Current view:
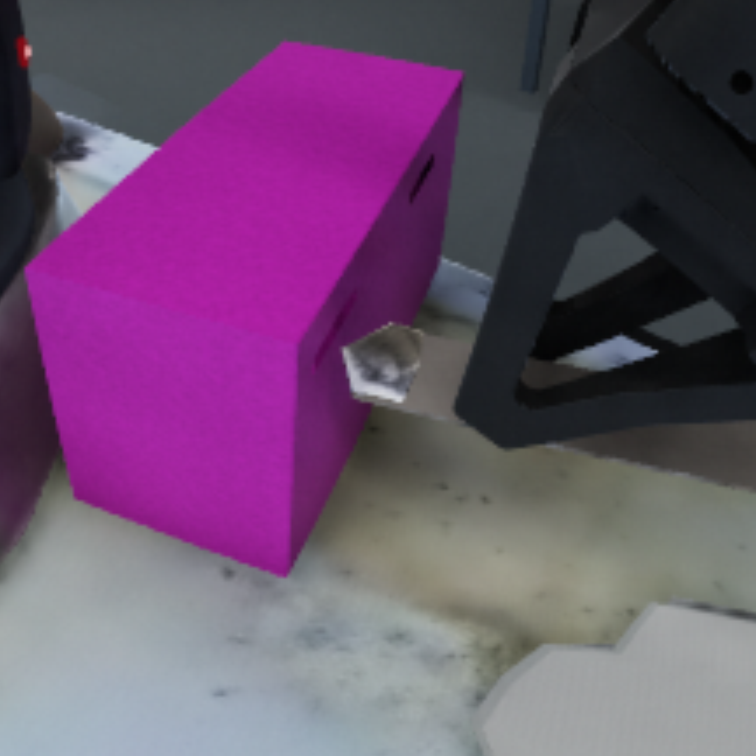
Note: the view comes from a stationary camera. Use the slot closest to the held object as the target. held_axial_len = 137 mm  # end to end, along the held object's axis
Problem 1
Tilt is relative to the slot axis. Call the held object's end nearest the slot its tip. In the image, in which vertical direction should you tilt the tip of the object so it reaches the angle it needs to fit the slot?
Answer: Up
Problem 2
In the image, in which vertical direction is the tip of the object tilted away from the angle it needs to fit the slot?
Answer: Down
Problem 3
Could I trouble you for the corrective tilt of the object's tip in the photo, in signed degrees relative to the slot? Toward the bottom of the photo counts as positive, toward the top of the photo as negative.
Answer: -2°
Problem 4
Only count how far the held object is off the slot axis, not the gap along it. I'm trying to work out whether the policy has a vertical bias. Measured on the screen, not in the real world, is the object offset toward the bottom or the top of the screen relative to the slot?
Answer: Bottom
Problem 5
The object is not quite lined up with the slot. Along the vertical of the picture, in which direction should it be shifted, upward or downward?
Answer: Upward
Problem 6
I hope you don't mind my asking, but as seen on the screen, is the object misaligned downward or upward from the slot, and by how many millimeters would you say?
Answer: Downward, 4.7 mm
